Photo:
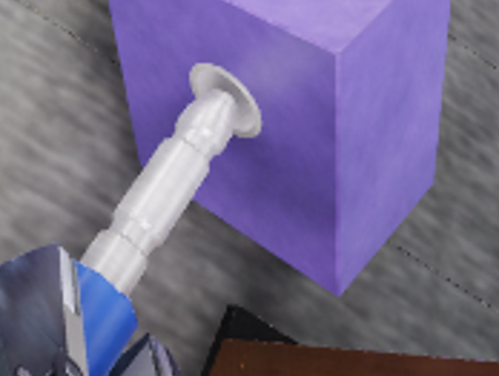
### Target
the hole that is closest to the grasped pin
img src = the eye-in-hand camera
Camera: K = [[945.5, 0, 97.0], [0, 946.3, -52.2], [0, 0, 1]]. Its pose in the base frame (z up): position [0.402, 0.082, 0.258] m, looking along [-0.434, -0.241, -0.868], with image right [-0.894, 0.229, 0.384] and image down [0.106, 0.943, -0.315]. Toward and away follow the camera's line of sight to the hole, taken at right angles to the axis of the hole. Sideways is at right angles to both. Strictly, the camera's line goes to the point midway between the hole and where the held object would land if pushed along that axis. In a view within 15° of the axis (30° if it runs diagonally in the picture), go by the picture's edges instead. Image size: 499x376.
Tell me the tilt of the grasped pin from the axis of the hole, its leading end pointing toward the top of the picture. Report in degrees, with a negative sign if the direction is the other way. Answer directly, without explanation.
+11
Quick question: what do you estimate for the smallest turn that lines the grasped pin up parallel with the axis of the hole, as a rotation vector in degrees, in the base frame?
[-2, 3, -11]
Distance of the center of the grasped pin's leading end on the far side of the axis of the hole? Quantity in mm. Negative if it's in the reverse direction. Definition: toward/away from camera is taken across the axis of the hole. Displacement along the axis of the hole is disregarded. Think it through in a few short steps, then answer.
Leading end at (223, 99), hole at (224, 100)
Gap along the axis ≈ 2.3 mm
Pushed straight in, it lands at (230, 93)
Its miss has a component of 8.8 px to the near side
Scale that way ≈ 2.11 px/mm
Offset = 8.8 / 2.11 = 4.2 mm
Final answer: -4.2
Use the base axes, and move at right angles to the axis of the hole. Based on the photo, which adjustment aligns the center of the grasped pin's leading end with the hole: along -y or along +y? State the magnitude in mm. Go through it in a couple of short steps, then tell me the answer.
Move toward the bottom of the picture ≈ 0.4 mm, along [-0.43, 0.88, 0.21]
Move to the far side ≈ 4.2 mm, along [-0.09, 0.19, -0.98]
y: 0.4 × 0.88 + 4.2 × 0.19 = 1.2 mm
Final answer: +y, 1.2 mm
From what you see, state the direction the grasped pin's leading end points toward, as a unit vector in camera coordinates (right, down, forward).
[0.55, -0.63, 0.54]
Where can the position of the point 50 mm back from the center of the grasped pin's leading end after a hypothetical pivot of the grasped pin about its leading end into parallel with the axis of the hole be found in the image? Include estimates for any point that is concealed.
(71, 241)
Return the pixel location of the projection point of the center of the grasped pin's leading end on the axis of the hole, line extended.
(218, 106)
